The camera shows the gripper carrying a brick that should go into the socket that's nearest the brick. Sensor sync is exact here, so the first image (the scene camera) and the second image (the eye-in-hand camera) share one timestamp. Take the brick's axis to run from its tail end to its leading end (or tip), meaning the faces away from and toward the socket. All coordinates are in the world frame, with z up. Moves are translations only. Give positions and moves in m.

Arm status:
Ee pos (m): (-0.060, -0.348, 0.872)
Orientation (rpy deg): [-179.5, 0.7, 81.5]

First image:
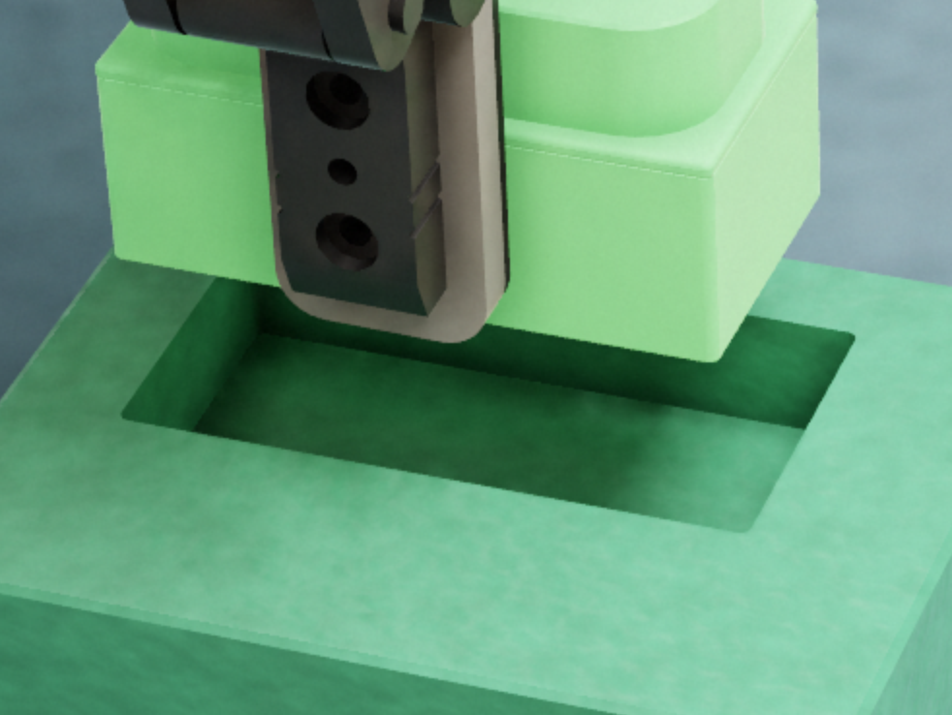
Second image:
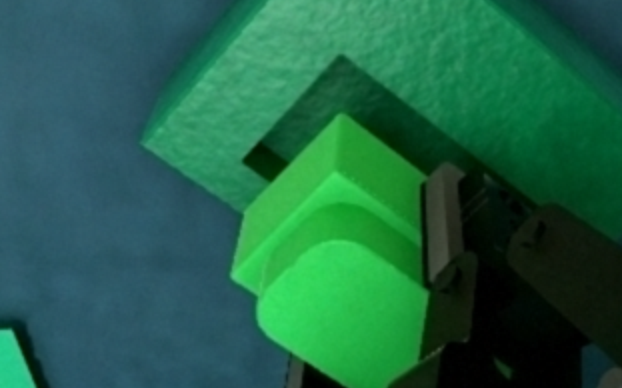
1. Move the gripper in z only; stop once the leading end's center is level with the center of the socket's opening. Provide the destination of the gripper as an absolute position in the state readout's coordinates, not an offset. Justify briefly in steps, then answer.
Now at (-0.060, -0.348, 0.872)
Move by (0.000, 0.000, -0.017)
x: -0.060 + 0.000 = -0.060
y: -0.348 + 0.000 = -0.348
z: 0.872 - 0.017 = 0.855
=> (-0.060, -0.348, 0.855)

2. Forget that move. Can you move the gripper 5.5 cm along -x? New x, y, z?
(-0.115, -0.348, 0.872)
